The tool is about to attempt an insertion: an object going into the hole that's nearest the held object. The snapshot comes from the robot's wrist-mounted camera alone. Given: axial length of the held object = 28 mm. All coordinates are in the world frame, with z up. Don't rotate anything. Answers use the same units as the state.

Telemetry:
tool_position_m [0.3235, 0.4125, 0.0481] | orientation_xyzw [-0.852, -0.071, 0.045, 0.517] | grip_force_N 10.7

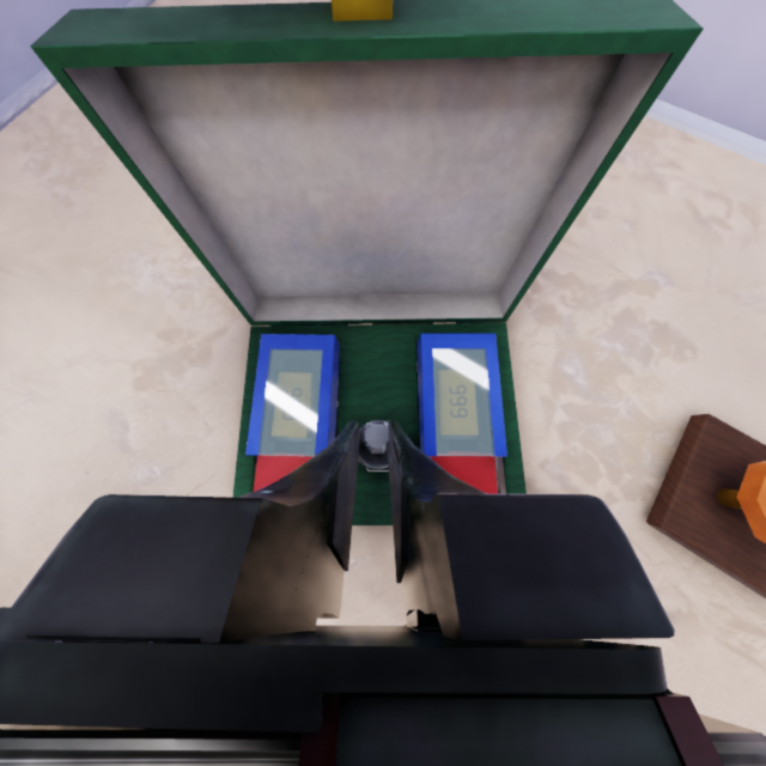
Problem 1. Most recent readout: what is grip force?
10.7 N
